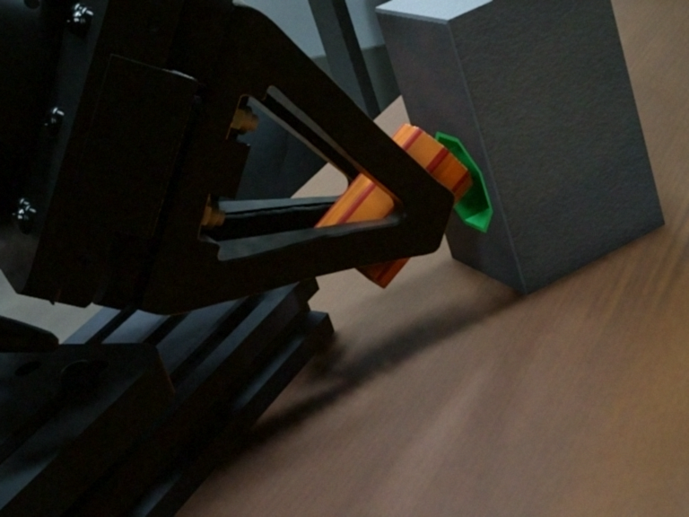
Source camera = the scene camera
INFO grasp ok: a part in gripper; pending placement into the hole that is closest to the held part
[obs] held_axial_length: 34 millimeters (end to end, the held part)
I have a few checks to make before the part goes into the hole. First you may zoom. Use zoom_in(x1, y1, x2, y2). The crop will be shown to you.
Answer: zoom_in(310, 10, 600, 300)
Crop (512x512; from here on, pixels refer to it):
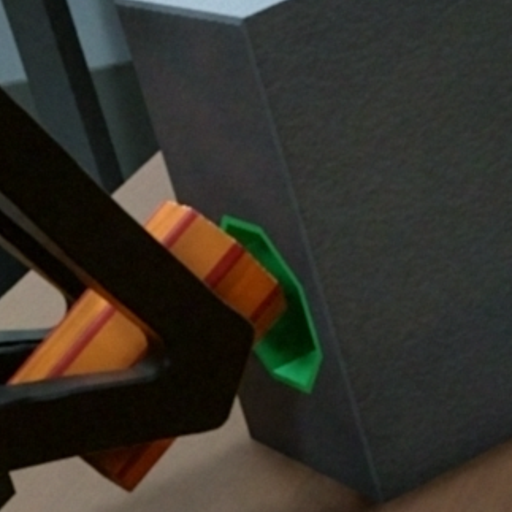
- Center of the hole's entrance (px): (266, 304)
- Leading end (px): (227, 253)
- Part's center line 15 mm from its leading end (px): (157, 335)
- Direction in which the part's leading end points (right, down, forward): [0.65, -0.76, 0.08]
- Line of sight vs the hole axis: 68°
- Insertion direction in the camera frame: [0.86, -0.42, 0.28]
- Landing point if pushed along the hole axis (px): (256, 239)
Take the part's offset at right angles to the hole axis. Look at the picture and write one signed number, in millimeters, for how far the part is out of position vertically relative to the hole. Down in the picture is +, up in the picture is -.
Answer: -9 mm
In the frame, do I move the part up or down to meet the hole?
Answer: down
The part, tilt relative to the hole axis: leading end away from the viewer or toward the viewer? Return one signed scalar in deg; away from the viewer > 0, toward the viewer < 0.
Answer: -11
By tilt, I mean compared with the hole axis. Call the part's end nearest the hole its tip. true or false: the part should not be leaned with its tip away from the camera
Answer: false
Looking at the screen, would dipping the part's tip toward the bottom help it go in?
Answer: Yes
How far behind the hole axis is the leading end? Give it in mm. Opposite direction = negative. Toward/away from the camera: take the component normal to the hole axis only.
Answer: -7
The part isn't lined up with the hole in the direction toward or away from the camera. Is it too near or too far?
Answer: Too near
